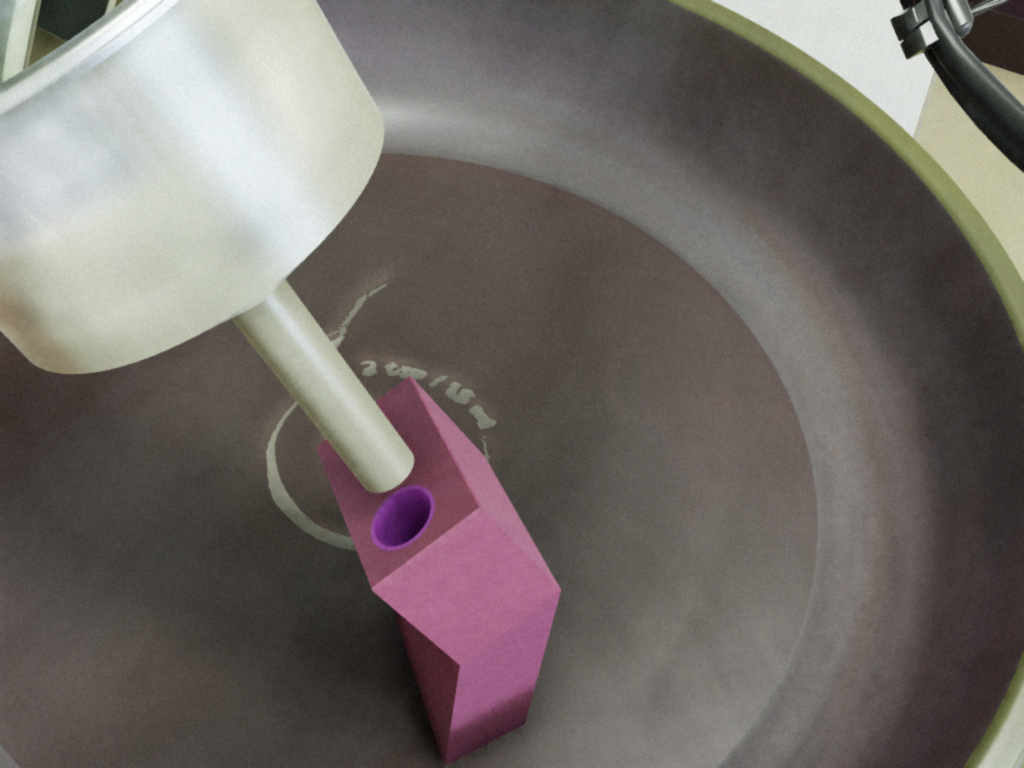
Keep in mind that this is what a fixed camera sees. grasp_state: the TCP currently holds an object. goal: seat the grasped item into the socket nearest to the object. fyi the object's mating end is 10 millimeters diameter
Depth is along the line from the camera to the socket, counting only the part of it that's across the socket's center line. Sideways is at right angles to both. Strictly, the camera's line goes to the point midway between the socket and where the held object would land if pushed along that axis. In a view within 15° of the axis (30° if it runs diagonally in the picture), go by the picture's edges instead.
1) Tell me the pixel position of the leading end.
[388, 470]
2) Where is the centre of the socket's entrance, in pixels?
[402, 517]
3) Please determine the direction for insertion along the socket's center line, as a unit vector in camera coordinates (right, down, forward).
[0.49, 0.59, 0.64]
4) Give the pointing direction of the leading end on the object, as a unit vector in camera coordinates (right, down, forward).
[0.42, 0.68, 0.61]
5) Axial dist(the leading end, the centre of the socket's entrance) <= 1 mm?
no
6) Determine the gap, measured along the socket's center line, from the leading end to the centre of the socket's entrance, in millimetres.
10.7 mm
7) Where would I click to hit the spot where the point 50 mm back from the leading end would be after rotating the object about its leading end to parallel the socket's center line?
[195, 282]
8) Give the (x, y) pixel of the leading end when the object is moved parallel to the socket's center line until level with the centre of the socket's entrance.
[422, 503]
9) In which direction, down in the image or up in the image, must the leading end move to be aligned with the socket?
down
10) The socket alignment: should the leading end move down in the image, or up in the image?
down
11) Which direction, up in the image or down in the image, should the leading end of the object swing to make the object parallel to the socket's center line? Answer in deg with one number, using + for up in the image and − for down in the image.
+7
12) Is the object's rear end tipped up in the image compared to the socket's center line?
yes
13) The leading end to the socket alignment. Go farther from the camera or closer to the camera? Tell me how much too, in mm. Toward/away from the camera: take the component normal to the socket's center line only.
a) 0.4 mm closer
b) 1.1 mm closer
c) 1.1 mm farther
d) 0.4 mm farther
c
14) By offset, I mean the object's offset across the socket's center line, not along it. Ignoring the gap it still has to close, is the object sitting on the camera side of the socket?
Yes
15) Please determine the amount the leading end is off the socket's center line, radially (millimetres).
4.3 mm
